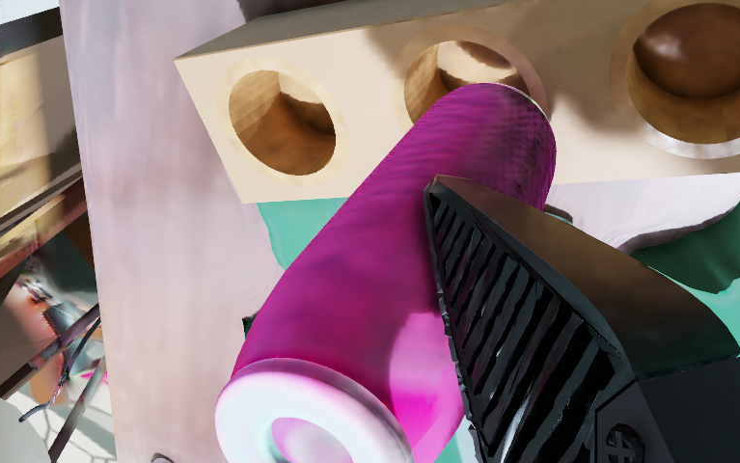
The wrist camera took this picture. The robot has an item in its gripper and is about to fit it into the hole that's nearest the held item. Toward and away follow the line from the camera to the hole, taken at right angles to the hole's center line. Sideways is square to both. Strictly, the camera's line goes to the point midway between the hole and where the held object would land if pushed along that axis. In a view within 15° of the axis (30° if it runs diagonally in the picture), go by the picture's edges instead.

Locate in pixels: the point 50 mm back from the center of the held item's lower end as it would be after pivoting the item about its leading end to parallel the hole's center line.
[434, 245]
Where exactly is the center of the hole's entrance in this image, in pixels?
[466, 104]
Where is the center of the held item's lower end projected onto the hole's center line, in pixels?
[454, 120]
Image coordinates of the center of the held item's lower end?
[495, 137]
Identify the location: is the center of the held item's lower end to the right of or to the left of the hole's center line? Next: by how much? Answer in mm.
right, 13 mm
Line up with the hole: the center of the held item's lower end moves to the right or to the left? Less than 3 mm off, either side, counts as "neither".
left
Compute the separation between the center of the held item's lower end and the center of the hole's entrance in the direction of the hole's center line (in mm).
11 mm
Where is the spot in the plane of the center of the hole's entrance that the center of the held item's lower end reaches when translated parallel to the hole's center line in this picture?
[504, 120]
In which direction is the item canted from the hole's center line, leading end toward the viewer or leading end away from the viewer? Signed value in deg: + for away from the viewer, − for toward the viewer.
4.5
